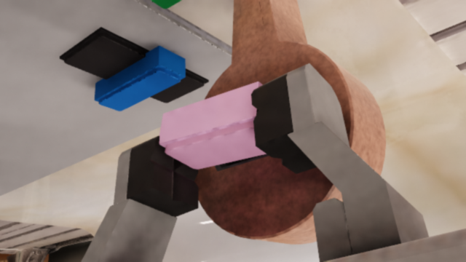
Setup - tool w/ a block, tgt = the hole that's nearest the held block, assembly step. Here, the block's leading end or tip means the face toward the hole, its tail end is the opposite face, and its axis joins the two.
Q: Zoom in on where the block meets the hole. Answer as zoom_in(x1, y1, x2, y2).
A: zoom_in(190, 70, 380, 260)
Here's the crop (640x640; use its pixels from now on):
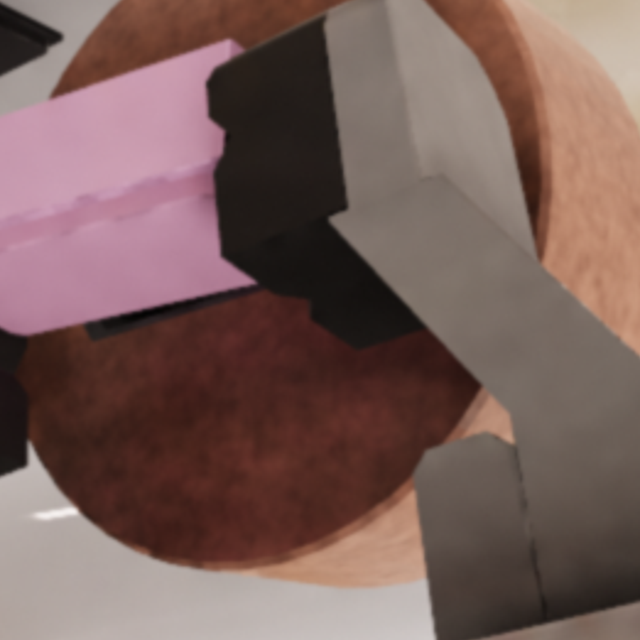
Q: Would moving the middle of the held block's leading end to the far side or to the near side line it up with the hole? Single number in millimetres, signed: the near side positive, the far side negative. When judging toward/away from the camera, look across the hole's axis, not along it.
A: -3
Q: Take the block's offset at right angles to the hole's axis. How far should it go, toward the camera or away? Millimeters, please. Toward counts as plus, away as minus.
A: -3 mm
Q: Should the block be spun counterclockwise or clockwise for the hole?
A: Counterclockwise
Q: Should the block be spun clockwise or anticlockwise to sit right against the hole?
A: anticlockwise
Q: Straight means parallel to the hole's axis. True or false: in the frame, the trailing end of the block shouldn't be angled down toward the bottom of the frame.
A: False
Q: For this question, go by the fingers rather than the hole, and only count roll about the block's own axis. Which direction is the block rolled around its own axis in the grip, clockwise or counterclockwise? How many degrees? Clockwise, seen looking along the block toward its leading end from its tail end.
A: Clockwise, 8.9°
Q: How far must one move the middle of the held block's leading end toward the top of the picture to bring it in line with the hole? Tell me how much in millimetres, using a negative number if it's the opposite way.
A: 4
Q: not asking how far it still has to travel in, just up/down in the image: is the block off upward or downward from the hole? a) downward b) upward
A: a
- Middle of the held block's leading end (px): (172, 247)
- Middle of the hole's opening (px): (232, 220)
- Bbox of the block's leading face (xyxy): [23, 138, 344, 338]
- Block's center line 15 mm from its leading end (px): (55, 168)
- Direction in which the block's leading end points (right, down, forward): [0.60, 0.42, 0.69]
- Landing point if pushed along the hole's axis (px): (240, 272)
